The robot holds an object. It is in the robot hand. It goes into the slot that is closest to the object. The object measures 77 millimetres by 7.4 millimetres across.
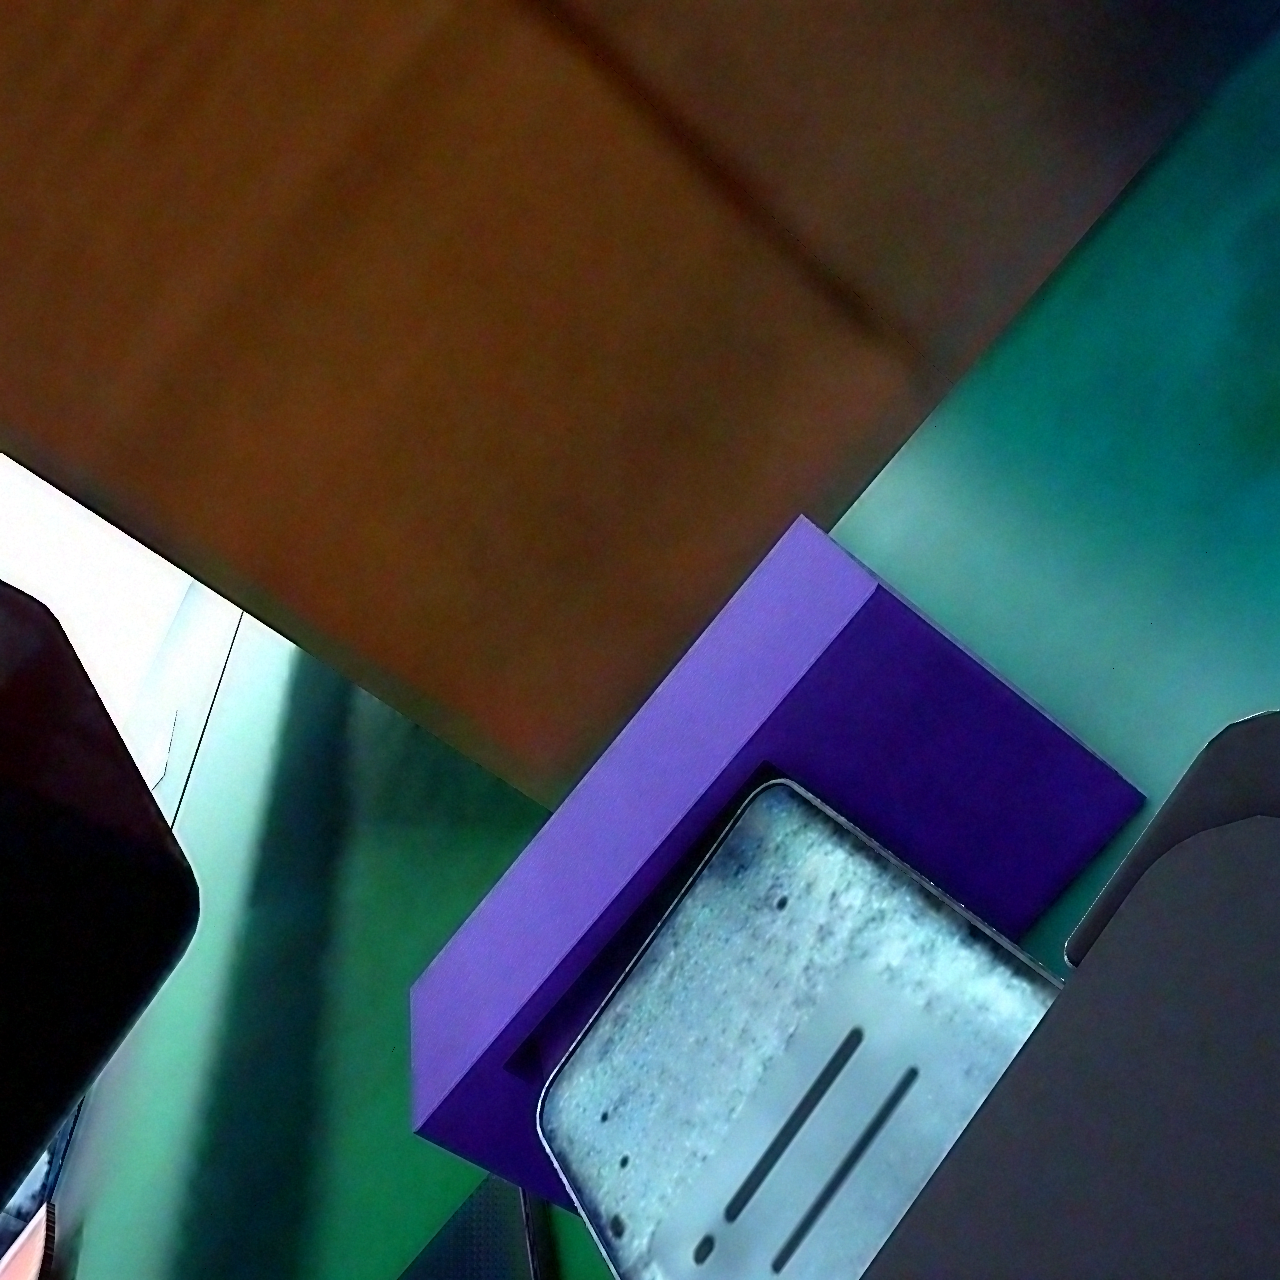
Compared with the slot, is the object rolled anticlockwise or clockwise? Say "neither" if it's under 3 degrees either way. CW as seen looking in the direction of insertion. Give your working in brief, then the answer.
Across its leading end, its midline runs from [551, 1100] to [771, 790]
Matched to the slot, that would run from [553, 1101] to [769, 789]
So it's rolled about 1° clockwise
=> neither

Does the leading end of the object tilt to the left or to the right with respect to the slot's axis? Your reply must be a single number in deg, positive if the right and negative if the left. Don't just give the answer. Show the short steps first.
Leading end at [661, 945]
50 mm back along its center line: [797, 1105]
If it were straight, that would be at [724, 1136]
The difference has a component of 79.2 px to the right
At about 6.76 px/mm, that's 79.2 / 6.76 = 11.7 mm
Its tail end leans asin(11.7 / 50) = 14° that way, so its leading end points to the left
=> -14

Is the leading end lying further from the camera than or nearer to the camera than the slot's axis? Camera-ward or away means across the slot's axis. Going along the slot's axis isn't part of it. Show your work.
Leading end at [661, 945], slot at [649, 930]
Gap along the axis ≈ 9.0 mm
Pushed straight in, it lands at [652, 918]
Its miss has a component of 10.1 px nearer to the camera
Scale that way ≈ 4.47 px/mm
Offset = 10.1 / 4.47 = 2.3 mm
=> nearer

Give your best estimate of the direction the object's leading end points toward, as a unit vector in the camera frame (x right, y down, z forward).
[-0.39, -0.27, 0.88]

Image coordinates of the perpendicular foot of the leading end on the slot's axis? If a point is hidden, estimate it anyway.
[658, 957]

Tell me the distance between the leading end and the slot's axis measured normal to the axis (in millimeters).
2.5
